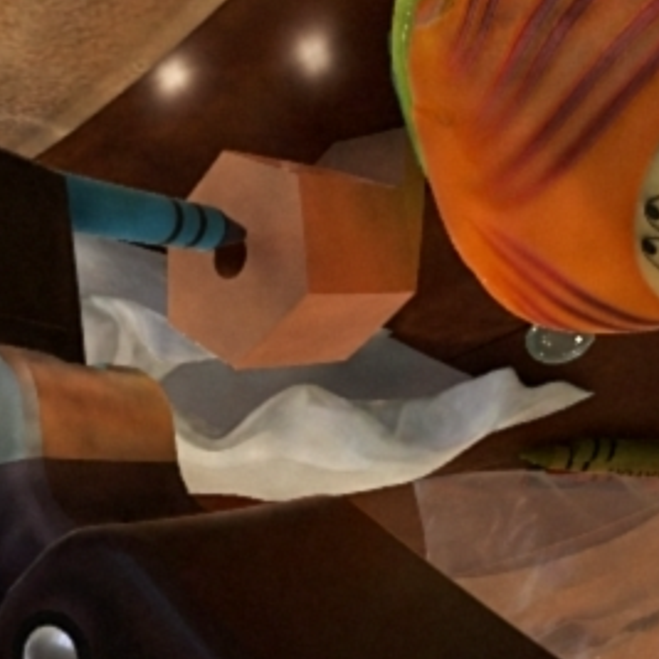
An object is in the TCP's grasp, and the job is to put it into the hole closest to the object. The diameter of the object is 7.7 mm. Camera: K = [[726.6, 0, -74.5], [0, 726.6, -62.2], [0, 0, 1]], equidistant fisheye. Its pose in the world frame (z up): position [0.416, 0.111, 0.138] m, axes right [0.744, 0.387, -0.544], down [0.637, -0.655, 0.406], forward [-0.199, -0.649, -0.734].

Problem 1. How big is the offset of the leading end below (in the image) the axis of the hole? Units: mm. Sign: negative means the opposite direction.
-4.2
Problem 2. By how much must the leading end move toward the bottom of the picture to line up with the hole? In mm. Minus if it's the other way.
4.2
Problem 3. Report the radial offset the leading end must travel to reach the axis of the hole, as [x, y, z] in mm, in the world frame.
[0.9, -6.0, 1.3]
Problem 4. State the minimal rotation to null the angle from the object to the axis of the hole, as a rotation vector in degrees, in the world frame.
[8, -6, 12]
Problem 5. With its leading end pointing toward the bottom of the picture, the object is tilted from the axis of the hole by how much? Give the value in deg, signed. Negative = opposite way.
1
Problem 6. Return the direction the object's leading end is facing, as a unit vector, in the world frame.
[0.74, -0.24, -0.63]
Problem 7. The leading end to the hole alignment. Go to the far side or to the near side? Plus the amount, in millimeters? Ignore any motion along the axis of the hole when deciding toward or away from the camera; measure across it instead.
far side, 4.6 mm
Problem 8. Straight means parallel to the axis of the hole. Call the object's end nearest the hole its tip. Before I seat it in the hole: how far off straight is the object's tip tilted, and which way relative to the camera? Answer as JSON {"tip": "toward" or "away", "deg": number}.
{"tip": "away", "deg": 15}
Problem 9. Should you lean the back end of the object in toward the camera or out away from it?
away
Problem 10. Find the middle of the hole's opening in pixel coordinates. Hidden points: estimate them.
(229, 255)
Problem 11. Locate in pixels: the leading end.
(242, 234)
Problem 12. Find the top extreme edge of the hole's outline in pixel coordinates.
(233, 232)
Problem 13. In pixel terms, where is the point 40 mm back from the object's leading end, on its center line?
(99, 208)
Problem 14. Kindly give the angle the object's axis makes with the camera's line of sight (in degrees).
30 degrees
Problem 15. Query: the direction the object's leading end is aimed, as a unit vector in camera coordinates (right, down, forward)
[0.80, 0.37, 0.47]
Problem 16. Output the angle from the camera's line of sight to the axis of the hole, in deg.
46 degrees
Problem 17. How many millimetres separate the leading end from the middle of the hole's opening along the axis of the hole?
2.2 mm
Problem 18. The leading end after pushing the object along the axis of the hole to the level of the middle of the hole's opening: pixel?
(250, 234)
